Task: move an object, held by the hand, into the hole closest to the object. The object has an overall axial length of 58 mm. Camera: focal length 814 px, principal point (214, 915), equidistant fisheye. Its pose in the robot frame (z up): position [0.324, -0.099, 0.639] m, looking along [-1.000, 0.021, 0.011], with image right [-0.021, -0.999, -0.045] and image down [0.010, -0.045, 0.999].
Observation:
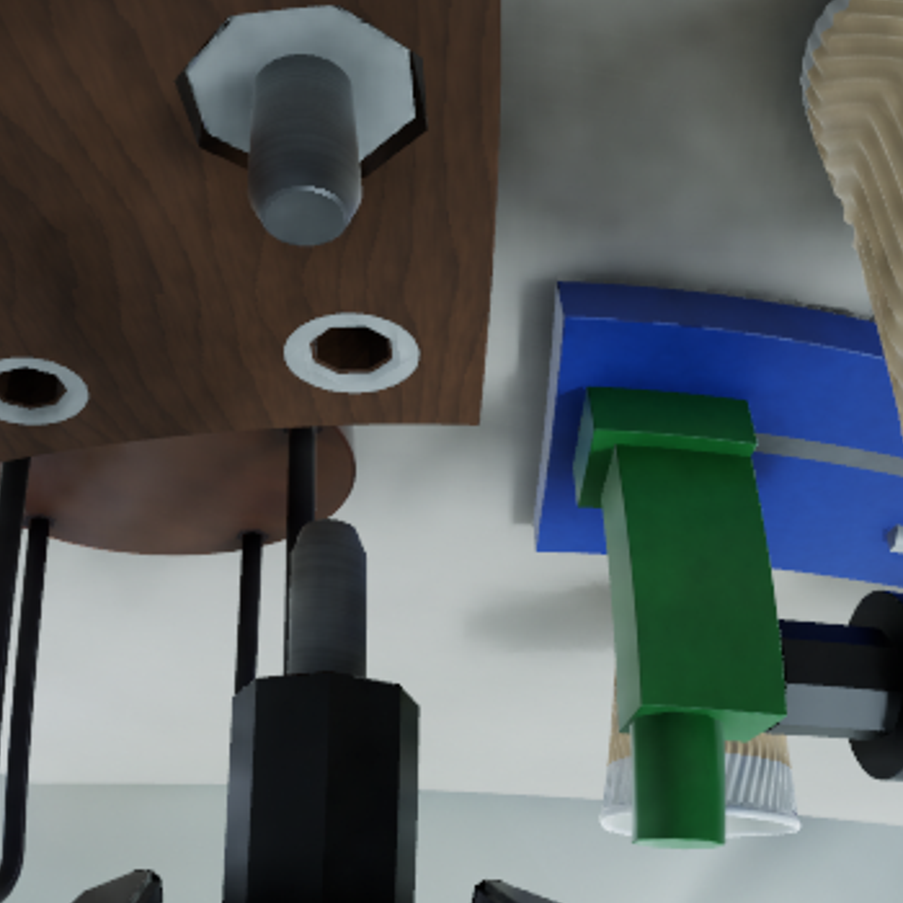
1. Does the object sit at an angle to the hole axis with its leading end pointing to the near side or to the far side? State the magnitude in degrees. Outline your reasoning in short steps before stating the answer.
If it were straight, the object would be seen about 63° from end-on
It's seen about 63° from end-on
Its back end leans 63 - 63 = 0°
Final answer: 0 degrees
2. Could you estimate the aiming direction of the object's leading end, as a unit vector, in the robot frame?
[-0.01, 0.00, -1.00]
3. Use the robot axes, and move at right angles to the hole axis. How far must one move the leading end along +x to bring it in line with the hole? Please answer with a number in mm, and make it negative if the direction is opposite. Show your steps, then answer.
Move right ≈ 3.5 mm, along [0.13, -0.99, 0.00]
Move to the far side ≈ 0.5 mm, along [-0.99, -0.13, 0.00]
x: 3.5 × 0.13 + 0.5 × -0.99 = 0.0 mm
Final answer: 0.0
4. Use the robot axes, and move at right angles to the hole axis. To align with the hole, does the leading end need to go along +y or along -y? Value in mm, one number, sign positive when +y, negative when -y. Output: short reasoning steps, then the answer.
Move right ≈ 3.5 mm, along [0.13, -0.99, 0.00]
Move to the far side ≈ 0.5 mm, along [-0.99, -0.13, 0.00]
y: 3.5 × -0.99 + 0.5 × -0.13 = -3.5 mm
Final answer: -3.5
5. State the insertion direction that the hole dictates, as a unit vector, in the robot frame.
[0.00, 0.00, -1.00]
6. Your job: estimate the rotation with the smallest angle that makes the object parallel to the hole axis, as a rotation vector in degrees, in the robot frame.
[0, -1, 0]
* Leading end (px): (329, 530)
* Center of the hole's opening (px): (351, 355)
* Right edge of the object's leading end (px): (360, 530)
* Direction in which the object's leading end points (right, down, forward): [0.05, -1.00, 0.00]
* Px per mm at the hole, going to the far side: 3.9
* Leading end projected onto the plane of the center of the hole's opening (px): (328, 353)
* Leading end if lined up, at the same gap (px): (354, 532)
